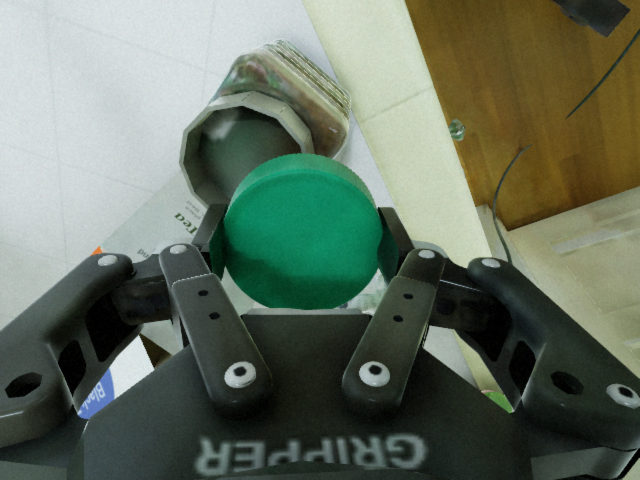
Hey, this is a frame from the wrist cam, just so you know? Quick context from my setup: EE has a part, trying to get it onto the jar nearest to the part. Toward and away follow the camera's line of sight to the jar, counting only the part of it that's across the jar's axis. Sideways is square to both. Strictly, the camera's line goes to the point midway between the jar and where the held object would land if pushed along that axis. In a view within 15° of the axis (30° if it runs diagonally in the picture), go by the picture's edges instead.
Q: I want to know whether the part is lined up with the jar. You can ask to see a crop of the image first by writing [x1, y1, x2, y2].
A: [90, 0, 480, 390]
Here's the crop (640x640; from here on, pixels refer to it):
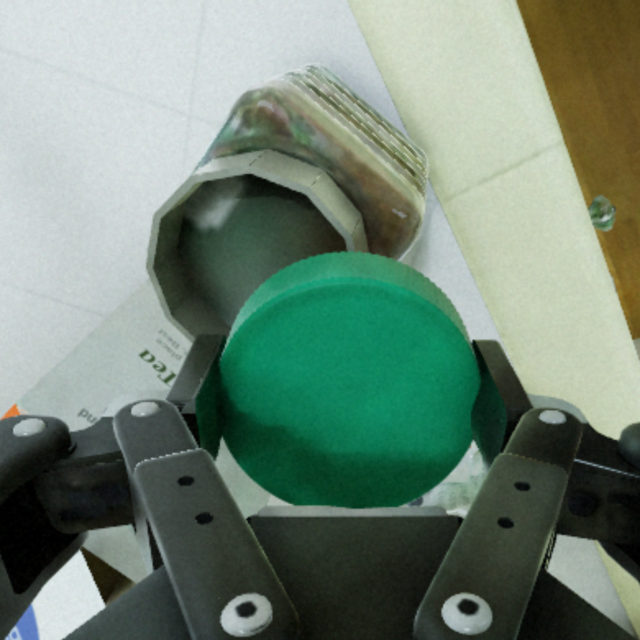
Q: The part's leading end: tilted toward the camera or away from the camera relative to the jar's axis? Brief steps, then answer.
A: Leading end at (350, 372)
20 mm back along its center line: (350, 407)
If it were straight, that would be at (338, 413)
The difference has a component of 9.9 px toward the camera
At about 3.37 px/mm, that's 9.9 / 3.37 = 2.9 mm
Its rear end leans asin(2.9 / 20) = 8° that way, so its leading end points away from the camera
So: away
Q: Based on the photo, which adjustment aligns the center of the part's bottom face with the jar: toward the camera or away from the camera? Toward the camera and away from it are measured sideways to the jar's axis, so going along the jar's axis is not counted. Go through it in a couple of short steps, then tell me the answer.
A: Leading end at (350, 372), jar at (253, 279)
Gap along the axis ≈ 9.7 mm
Pushed straight on, it lands at (355, 354)
Its miss has a component of 24.6 px away from the camera
Scale that way ≈ 3.16 px/mm
Offset = 24.6 / 3.16 = 7.8 mm
So: toward
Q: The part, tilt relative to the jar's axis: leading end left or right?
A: left
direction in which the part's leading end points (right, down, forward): [-0.04, -0.46, 0.89]
